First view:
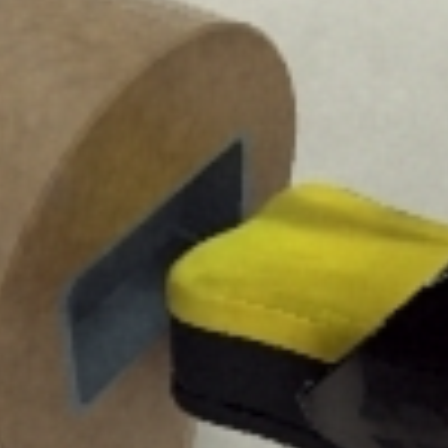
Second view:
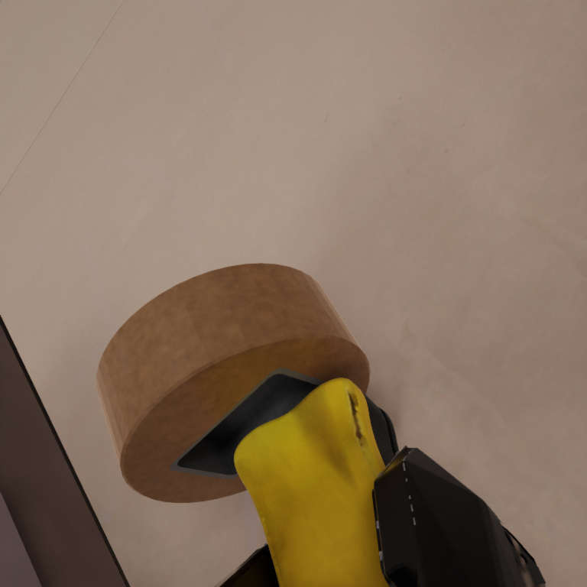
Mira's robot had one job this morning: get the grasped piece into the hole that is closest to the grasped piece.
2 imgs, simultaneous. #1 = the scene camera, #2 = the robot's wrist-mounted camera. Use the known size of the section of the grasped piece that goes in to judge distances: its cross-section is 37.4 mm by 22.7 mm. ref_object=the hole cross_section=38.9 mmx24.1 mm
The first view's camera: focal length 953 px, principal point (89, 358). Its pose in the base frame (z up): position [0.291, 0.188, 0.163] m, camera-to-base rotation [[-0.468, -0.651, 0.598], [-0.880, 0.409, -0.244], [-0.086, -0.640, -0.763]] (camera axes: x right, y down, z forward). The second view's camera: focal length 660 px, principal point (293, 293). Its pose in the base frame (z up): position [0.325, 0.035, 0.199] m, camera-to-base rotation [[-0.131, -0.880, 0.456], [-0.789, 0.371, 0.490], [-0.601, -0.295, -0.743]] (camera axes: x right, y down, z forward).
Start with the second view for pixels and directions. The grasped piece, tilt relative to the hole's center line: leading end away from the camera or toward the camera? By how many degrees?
10° away

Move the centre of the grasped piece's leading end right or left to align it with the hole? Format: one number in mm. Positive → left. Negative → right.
12.6

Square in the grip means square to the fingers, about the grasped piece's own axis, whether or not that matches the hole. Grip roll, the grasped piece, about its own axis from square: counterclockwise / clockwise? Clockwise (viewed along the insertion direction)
clockwise

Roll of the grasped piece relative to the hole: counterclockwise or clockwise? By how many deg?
11° clockwise

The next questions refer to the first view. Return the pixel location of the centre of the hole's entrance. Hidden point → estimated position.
(163, 271)

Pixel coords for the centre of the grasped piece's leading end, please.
(227, 285)

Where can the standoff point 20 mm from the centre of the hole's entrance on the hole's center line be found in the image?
(283, 334)

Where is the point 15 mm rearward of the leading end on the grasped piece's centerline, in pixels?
(313, 315)

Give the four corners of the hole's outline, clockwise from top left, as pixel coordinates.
(63, 291), (245, 132), (238, 257), (80, 410)

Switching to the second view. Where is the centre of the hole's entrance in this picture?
(253, 427)

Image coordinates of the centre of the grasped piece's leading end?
(305, 422)

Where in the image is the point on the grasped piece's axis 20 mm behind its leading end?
(330, 486)

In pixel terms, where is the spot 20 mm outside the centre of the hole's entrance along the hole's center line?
(284, 494)

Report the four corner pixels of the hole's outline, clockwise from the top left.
(172, 466), (276, 370), (332, 390), (234, 475)

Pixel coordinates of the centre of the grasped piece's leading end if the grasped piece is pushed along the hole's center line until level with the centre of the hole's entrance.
(298, 409)

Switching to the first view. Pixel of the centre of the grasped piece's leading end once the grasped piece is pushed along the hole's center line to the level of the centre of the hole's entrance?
(203, 273)

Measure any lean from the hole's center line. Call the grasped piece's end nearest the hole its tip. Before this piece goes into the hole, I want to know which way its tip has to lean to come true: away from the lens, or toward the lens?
Toward the lens
